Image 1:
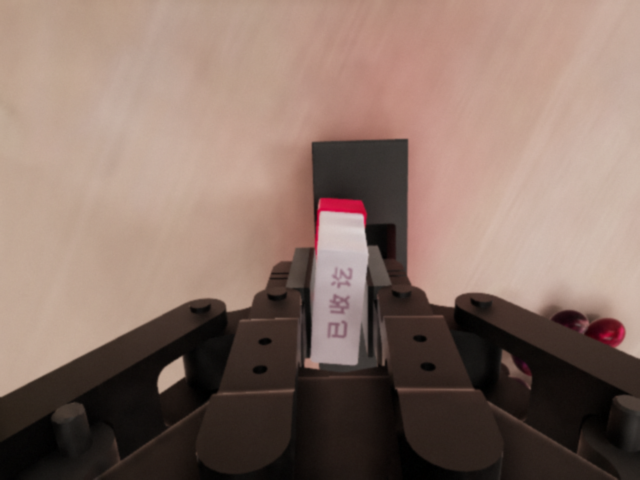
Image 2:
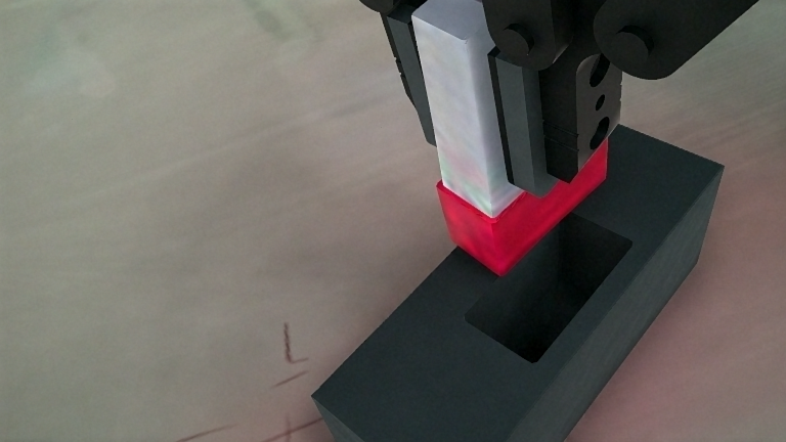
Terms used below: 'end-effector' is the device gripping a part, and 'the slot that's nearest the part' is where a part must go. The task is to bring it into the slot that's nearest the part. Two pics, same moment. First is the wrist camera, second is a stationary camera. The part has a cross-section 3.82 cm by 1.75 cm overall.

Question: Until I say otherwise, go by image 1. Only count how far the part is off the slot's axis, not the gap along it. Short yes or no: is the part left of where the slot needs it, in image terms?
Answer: Yes
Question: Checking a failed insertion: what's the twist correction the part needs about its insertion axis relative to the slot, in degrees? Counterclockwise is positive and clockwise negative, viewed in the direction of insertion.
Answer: 6°
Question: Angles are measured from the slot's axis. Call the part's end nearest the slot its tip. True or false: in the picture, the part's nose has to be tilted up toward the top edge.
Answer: False
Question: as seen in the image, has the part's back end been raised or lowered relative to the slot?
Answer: it's been lowered.
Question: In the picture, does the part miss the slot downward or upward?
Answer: It misses upward in the picture.
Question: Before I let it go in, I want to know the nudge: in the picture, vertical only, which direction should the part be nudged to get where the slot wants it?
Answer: Down
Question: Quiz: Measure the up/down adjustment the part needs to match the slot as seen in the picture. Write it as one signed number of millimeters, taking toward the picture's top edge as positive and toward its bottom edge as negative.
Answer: -12.2 mm
